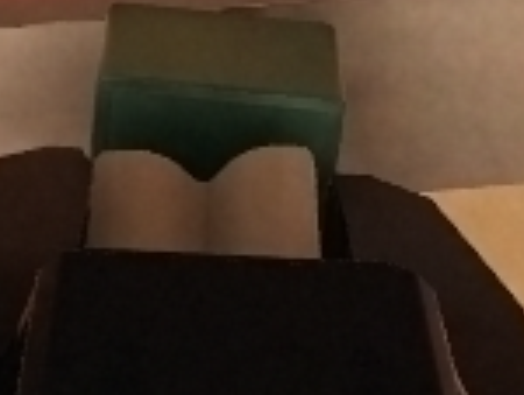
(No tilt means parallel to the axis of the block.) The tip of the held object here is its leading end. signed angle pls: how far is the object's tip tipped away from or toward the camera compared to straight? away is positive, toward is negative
-17°

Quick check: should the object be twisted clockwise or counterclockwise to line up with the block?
clockwise

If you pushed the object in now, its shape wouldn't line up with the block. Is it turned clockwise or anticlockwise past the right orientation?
It's turned anticlockwise past it.
